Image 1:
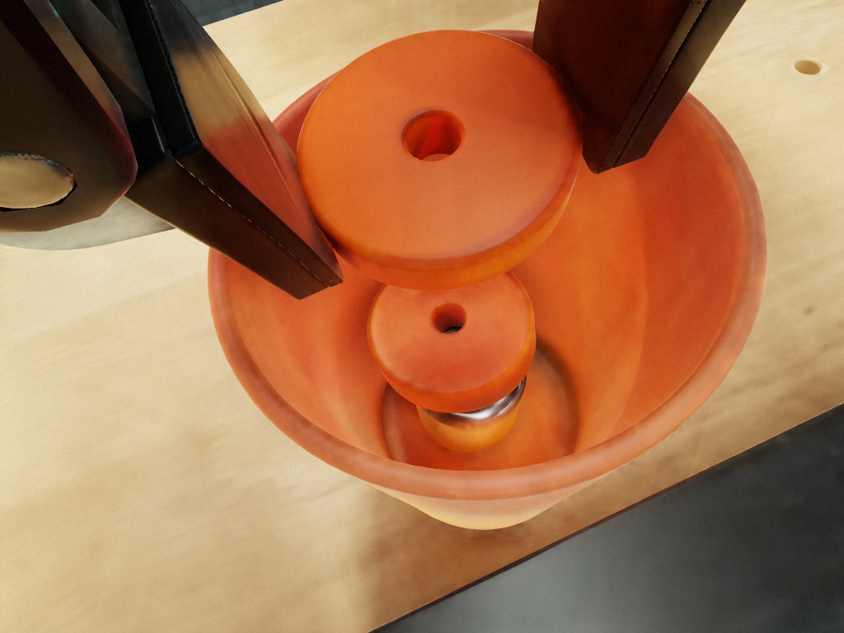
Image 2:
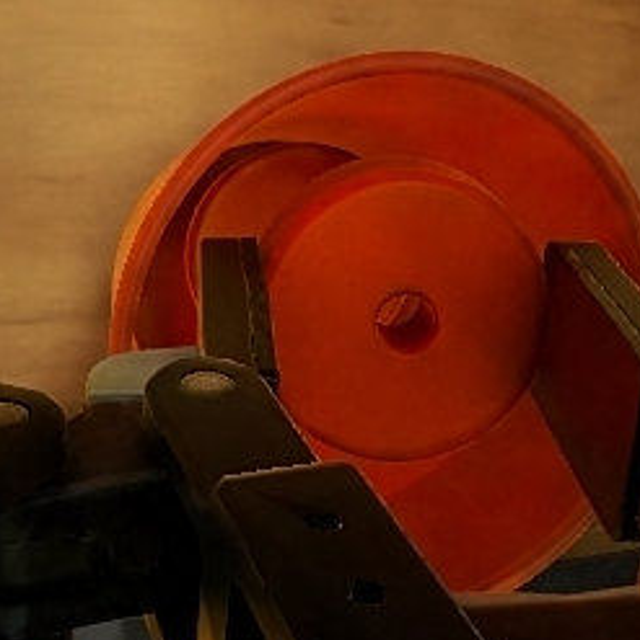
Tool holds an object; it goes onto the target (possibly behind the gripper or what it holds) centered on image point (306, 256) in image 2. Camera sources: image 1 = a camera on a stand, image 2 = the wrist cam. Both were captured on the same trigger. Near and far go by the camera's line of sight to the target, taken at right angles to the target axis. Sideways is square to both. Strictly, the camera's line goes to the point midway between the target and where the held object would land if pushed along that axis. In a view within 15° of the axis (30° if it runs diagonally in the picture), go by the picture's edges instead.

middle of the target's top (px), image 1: (449, 317)
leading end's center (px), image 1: (438, 176)
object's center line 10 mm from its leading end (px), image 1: (428, 130)
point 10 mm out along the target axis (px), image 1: (446, 294)
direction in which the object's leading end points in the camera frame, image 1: [0.17, 0.34, 0.92]
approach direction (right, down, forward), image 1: [0.10, 0.47, 0.88]
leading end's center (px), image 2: (391, 298)
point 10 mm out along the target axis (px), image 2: (321, 263)
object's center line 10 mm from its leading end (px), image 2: (405, 319)
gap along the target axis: 4.42 cm
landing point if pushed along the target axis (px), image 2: (310, 259)
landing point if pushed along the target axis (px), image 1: (453, 318)

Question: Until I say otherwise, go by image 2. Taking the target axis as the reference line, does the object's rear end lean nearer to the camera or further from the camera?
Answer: nearer

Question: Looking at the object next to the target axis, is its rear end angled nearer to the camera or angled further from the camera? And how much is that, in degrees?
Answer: 3 degrees nearer

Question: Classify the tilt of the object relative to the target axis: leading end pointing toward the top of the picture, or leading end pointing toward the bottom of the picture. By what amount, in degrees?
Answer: 8 degrees up

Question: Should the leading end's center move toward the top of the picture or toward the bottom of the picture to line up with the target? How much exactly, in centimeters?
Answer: 0.02 cm up

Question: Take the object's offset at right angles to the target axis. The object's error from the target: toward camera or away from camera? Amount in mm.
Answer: Away from camera, 0.9 mm.

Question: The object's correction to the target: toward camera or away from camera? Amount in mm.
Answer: Toward camera, 0.9 mm.

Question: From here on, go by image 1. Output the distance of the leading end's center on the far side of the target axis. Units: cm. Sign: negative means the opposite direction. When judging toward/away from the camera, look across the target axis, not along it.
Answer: -0.03

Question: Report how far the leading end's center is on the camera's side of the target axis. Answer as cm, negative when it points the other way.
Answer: 0.03

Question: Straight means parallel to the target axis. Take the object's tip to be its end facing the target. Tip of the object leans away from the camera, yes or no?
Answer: Yes

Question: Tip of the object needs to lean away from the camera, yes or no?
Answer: No
